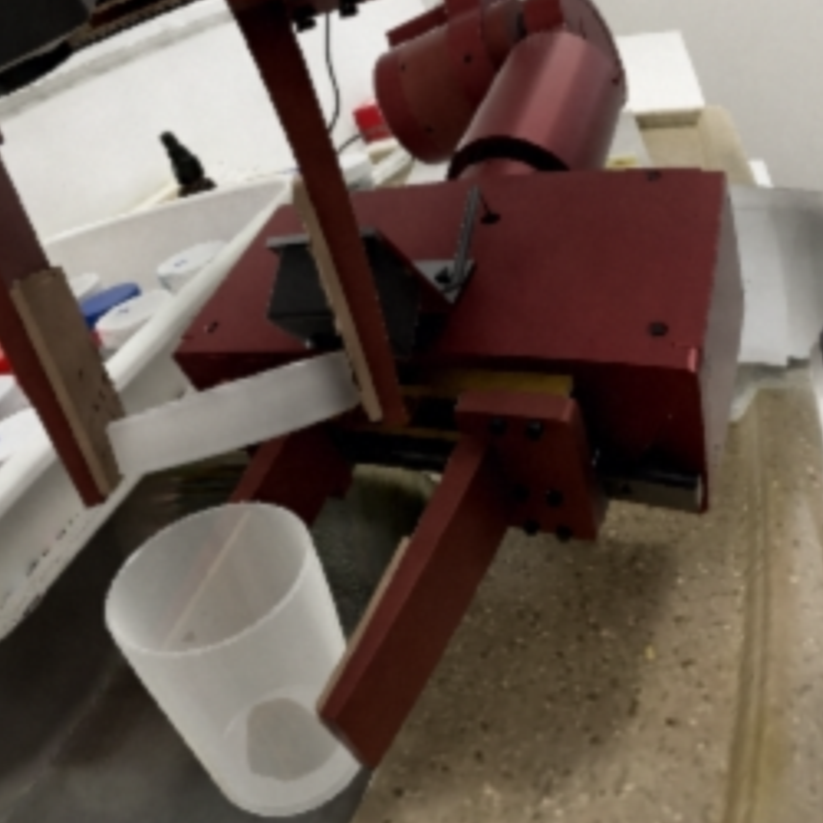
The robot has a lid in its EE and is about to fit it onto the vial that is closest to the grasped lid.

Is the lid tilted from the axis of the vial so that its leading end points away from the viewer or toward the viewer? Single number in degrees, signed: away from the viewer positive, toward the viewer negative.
-22.7
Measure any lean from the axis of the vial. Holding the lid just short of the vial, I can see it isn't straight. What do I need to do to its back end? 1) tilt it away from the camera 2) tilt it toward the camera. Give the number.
2
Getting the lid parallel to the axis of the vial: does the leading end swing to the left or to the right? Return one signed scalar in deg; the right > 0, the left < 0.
6.8
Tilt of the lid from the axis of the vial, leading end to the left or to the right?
Left
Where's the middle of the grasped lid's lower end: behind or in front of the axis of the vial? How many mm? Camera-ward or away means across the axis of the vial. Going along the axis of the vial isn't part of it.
Behind, 6.7 mm
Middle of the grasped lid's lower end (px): (241, 435)
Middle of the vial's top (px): (203, 571)
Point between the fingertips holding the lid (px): (244, 436)
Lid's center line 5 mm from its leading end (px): (232, 407)
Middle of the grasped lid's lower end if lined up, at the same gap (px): (163, 491)
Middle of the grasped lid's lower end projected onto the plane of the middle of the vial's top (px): (274, 516)
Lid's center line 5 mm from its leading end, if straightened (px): (230, 411)
